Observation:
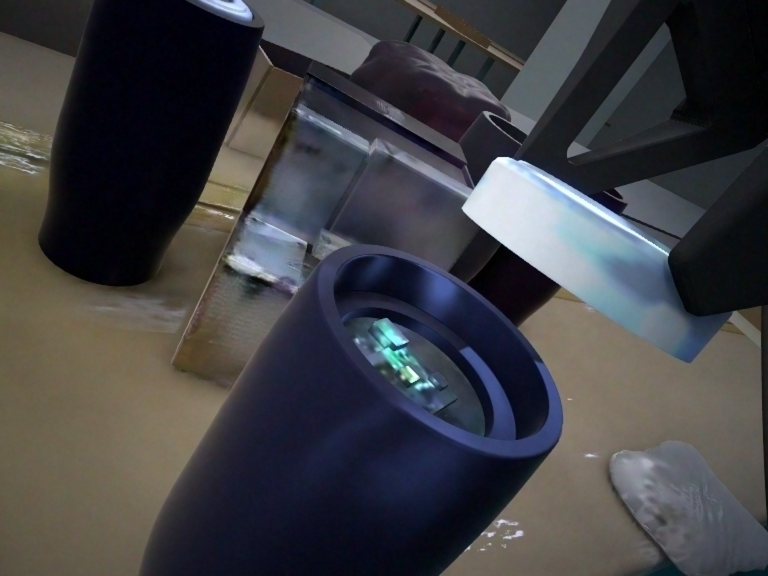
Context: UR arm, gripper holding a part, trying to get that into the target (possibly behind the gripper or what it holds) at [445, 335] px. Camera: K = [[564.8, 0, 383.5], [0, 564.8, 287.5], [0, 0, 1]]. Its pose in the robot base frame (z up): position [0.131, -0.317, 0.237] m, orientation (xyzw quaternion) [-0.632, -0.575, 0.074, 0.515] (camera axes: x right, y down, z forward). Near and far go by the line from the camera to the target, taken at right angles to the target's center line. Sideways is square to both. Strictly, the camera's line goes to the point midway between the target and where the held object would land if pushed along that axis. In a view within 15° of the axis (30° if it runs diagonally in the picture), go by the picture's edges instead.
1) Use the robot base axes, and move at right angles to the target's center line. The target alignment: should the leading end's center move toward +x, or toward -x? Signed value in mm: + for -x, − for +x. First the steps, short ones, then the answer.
Move to the right ≈ -14.2 mm, along [0.78, 0.62, 0.00]
Move away from the viewer ≈ -5.8 mm, along [-0.62, 0.78, 0.00]
x: -14.2 × 0.78 + -5.8 × -0.62 = -7.5 mm
Answer: 7.5
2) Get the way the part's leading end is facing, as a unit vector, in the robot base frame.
[0.18, -0.13, -0.98]
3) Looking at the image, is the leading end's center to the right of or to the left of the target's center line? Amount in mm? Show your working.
Leading end at [570, 279], target at [445, 335]
Gap along the axis ≈ 28.9 mm
Pushed straight in, it lands at [496, 363]
Its miss has a component of 57.6 px to the right
Scale that way ≈ 4.05 px/mm
Offset = 57.6 / 4.05 = 14.2 mm
Answer: 14.2 mm right
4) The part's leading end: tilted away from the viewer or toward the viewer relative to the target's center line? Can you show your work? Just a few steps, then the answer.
If it were straight, the part would be seen about 74° from end-on
It's seen about 86° from end-on
Its back end leans 86 - 74 = 12° away from the viewer, so its leading end points toward the viewer
Answer: toward
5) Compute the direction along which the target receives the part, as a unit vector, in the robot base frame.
[0.00, 0.00, -1.00]
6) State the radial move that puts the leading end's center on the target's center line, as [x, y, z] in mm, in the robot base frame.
[-7.5, -13.4, 0.0]
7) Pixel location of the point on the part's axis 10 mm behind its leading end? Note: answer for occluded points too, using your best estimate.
[598, 243]
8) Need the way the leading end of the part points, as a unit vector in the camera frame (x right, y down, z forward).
[-0.53, 0.81, 0.26]
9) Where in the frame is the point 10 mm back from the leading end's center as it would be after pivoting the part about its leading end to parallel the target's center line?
[600, 245]
